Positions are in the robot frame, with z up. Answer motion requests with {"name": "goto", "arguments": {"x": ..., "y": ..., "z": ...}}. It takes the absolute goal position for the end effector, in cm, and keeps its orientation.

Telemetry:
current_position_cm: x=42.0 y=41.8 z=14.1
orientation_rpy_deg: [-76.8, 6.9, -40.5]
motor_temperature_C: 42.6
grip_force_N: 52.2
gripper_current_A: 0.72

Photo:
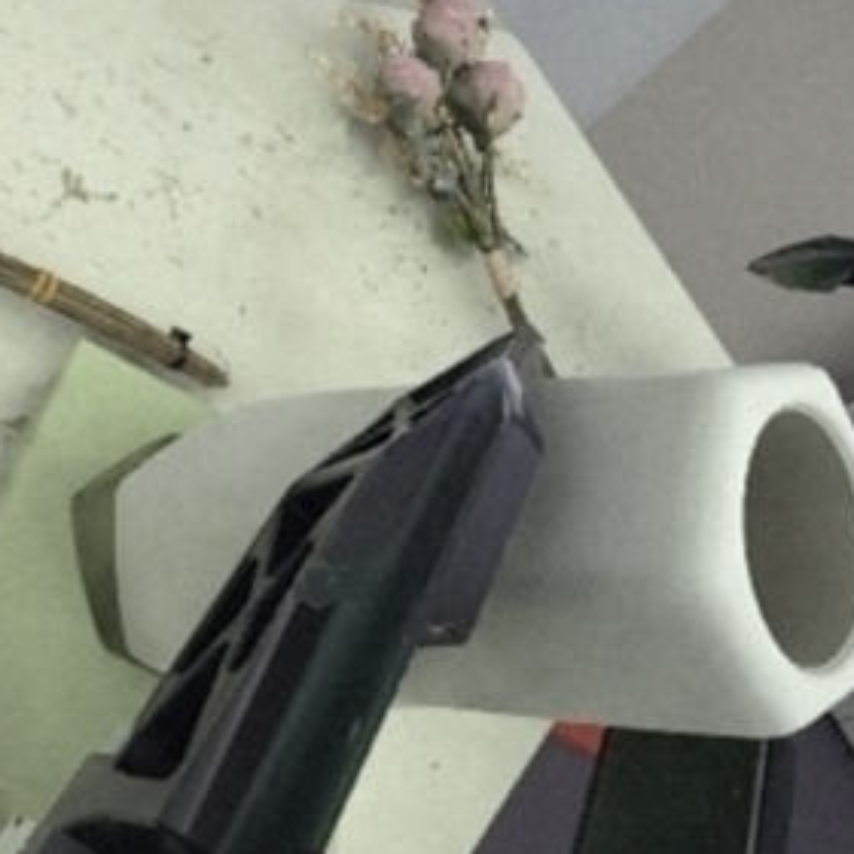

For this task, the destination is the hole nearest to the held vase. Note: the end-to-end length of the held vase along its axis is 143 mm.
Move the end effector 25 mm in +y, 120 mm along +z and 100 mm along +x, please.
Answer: {"name": "goto", "arguments": {"x": 52.0, "y": 44.3, "z": 26.1}}
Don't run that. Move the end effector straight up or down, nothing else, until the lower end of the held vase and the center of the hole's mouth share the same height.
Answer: {"name": "goto", "arguments": {"x": 42.0, "y": 41.8, "z": 12.1}}
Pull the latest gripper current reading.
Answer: 0.72 A
